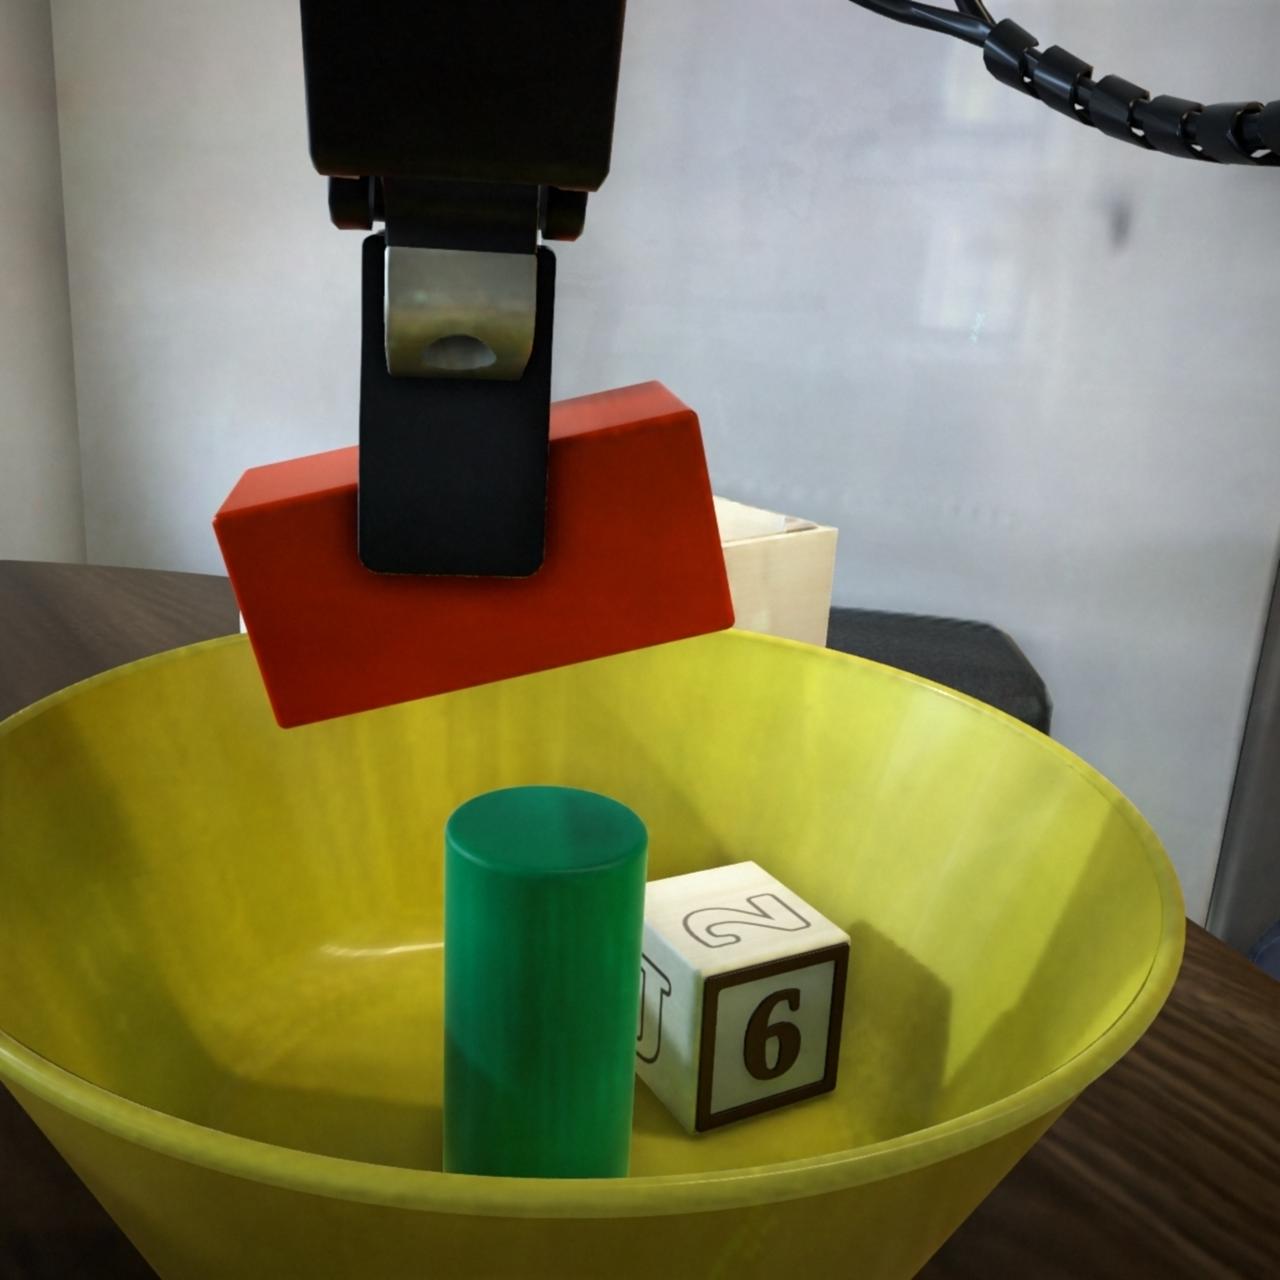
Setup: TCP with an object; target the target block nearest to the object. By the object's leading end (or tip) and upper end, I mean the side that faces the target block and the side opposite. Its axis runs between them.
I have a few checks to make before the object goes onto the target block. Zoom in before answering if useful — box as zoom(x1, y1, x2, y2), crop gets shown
zoom(260, 310, 920, 970)
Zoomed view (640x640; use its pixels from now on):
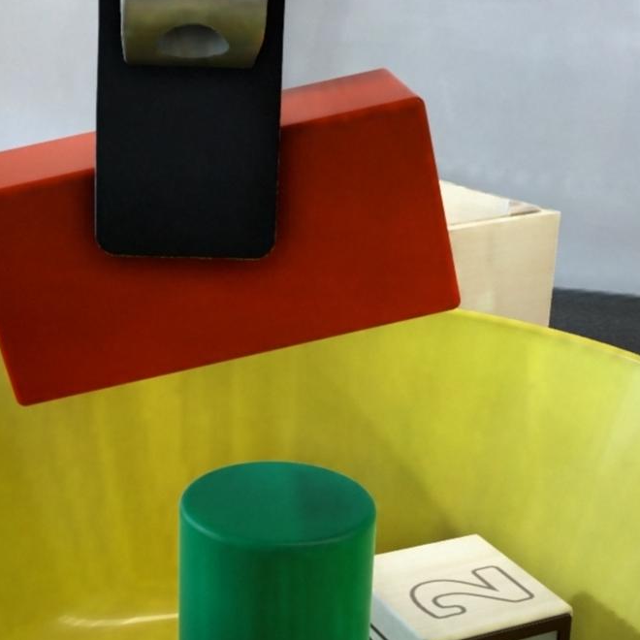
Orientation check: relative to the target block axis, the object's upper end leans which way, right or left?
Left
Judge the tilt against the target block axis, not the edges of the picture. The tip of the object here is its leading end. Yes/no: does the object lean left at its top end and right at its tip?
yes
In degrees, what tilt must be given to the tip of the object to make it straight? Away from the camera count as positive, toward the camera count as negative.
-2°
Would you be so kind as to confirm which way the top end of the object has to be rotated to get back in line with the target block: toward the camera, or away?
Away
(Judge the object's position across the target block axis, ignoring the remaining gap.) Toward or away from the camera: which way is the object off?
Away from the camera
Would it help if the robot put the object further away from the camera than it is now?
No
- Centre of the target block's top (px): [279, 498]
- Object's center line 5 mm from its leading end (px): [231, 295]
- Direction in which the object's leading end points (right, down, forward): [0.19, 0.92, 0.34]
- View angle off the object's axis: 71°
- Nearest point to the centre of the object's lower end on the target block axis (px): [286, 339]
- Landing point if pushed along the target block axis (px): [233, 484]
